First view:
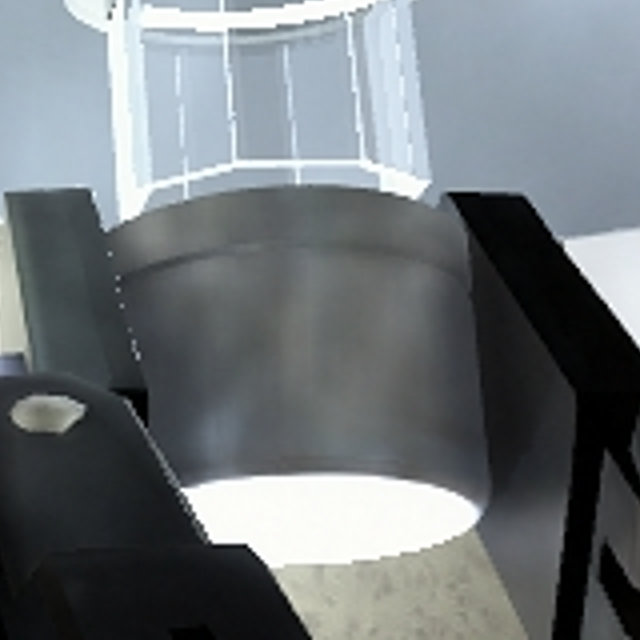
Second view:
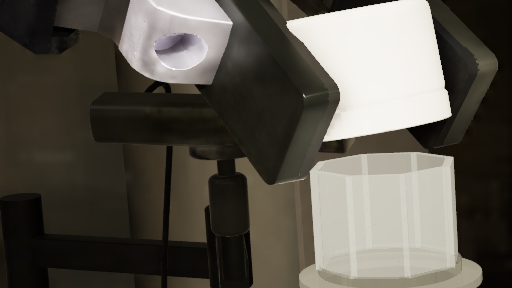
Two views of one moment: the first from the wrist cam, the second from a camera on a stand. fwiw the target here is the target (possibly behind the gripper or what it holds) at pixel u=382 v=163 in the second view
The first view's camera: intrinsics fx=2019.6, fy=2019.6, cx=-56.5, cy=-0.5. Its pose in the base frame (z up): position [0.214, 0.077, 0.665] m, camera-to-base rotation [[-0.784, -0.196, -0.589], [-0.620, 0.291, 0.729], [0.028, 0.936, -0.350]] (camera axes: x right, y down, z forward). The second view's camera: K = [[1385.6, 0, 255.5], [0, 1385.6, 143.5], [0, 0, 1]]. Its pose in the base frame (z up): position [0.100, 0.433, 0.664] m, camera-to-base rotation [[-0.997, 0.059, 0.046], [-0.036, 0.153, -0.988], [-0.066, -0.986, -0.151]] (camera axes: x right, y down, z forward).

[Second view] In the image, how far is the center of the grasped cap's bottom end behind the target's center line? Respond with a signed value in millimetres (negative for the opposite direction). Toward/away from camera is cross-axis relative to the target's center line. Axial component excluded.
1.9

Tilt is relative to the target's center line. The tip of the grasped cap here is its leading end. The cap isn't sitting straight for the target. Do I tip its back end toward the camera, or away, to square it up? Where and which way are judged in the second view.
Toward

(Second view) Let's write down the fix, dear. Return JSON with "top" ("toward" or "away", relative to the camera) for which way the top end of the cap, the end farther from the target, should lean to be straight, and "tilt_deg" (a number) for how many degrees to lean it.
{"top": "toward", "tilt_deg": 6}
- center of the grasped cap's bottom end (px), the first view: (271, 259)
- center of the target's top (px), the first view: (270, 202)
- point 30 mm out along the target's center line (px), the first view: (302, 570)
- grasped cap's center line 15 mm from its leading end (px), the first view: (286, 439)
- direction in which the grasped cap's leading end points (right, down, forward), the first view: [0.00, -0.87, 0.49]
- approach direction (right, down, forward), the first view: [-0.03, -0.94, 0.35]
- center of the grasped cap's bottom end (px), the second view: (364, 131)
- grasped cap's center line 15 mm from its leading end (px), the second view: (349, 48)
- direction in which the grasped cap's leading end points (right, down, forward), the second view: [0.17, 0.98, 0.04]
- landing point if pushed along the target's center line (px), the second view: (365, 162)
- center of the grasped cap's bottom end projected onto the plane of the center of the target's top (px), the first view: (265, 193)
